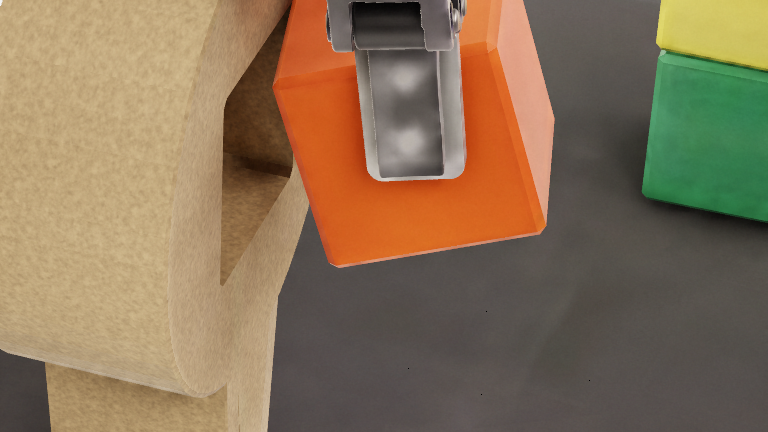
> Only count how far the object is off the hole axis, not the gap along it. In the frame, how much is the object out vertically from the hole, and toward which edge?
6.4 mm, toward the top edge

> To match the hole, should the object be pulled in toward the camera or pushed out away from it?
Pushed out

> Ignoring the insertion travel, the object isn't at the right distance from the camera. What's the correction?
Move it farther from the camera.

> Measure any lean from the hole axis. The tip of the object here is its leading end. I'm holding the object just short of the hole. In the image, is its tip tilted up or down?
Down
